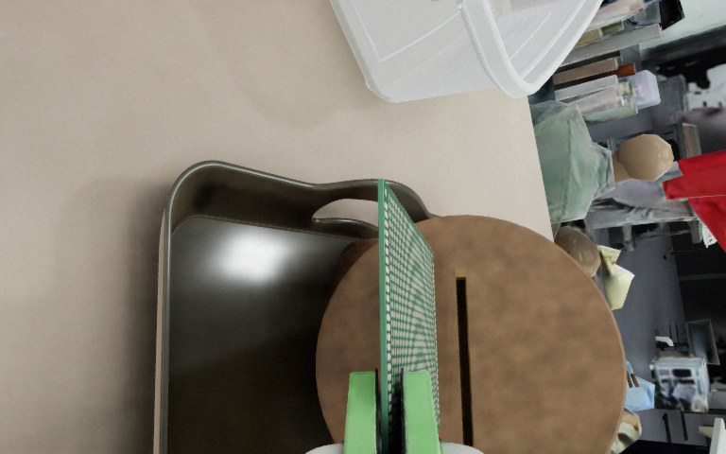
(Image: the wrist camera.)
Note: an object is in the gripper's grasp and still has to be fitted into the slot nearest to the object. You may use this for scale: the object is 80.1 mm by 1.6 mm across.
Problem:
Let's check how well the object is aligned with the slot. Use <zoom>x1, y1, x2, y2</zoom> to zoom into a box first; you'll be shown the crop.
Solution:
<zoom>250, 94, 610, 454</zoom>
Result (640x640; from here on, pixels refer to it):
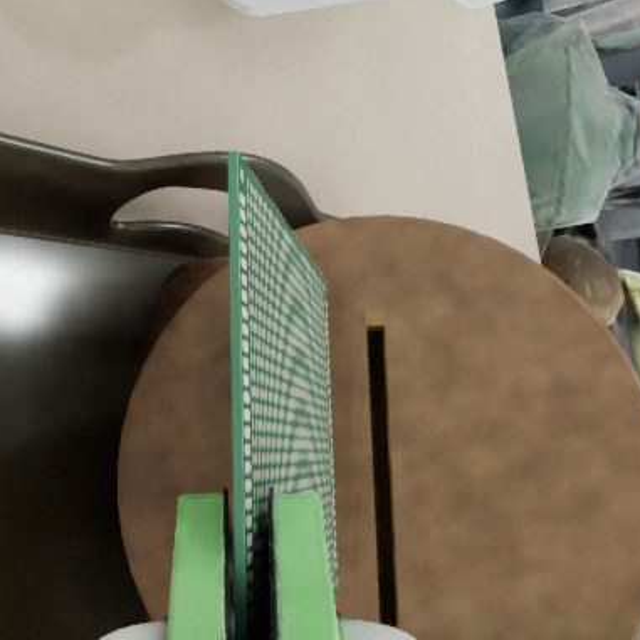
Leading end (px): x=329, y=431
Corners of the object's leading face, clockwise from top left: x=320, y=280, x=326, y=280, x=338, y=592, x=332, y=592
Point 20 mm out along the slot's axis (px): x=386, y=487

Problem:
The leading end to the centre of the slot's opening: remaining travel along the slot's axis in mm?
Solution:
Hard to tell from nearly end-on: probably 0 to 25 mm. A look from the side would settle it.
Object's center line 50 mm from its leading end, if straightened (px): x=325, y=435
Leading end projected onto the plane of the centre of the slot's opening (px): x=329, y=430

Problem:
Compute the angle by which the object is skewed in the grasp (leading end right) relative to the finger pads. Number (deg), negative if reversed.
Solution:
9.9

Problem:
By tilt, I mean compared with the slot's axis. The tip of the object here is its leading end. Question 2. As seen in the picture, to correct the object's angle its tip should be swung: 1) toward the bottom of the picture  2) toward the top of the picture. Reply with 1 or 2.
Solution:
2

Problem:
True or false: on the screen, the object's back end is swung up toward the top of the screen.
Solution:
True

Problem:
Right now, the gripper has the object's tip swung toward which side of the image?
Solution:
Right

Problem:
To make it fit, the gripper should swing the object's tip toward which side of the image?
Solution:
Left

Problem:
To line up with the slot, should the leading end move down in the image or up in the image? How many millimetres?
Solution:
Down, 13.3 mm

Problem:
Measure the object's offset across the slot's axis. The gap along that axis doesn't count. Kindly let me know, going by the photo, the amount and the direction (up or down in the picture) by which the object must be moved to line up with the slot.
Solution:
Down, 13.3 mm
